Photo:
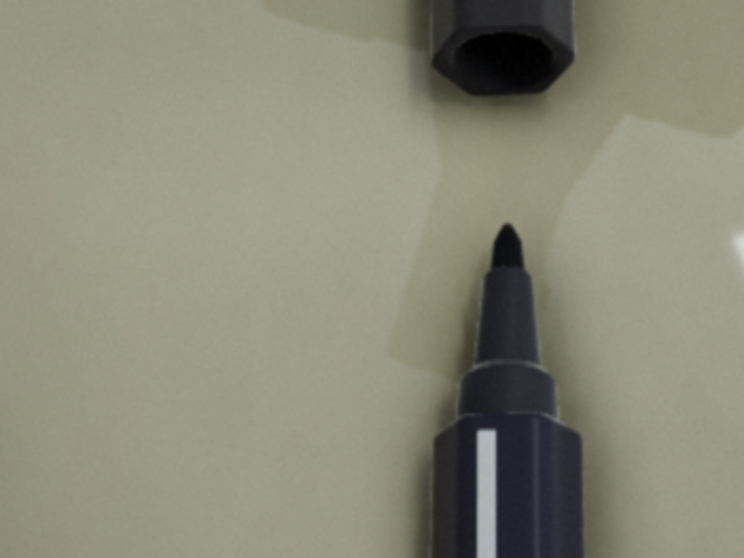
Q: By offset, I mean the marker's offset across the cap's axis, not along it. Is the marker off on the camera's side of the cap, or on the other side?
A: the other side
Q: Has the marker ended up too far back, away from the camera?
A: Yes
